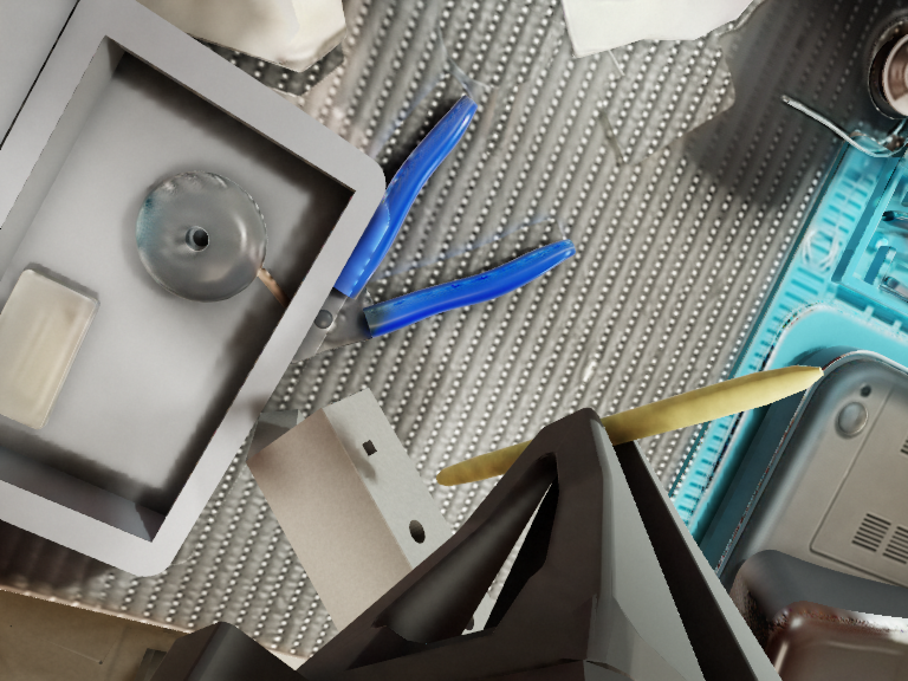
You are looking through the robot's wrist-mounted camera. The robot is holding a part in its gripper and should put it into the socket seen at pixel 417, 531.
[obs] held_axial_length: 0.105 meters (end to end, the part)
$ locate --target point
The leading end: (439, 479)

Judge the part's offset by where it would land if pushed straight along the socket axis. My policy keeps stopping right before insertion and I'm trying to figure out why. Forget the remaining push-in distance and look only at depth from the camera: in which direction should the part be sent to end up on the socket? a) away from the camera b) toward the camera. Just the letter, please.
a
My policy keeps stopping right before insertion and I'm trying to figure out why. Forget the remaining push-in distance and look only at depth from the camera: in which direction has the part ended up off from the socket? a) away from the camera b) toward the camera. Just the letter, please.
b
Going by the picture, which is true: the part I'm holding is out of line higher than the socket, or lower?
higher
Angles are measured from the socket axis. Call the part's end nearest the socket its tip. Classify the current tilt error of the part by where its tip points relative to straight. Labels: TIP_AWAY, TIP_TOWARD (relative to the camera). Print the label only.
TIP_AWAY
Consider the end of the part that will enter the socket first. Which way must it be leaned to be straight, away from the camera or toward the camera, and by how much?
Toward the camera, 12°
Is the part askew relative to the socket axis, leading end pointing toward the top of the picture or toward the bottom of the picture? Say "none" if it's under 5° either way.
Up
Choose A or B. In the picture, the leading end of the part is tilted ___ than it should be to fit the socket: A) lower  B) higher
B
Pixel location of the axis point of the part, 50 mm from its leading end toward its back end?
(572, 441)
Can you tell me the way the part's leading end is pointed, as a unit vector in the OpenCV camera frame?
[-0.62, 0.33, 0.72]
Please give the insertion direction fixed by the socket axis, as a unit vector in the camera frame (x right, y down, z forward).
[-0.70, 0.47, 0.54]
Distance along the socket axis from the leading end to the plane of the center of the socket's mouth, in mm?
24 mm
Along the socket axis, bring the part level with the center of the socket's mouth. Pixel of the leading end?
(384, 507)
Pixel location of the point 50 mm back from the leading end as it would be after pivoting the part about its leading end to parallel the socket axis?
(582, 405)
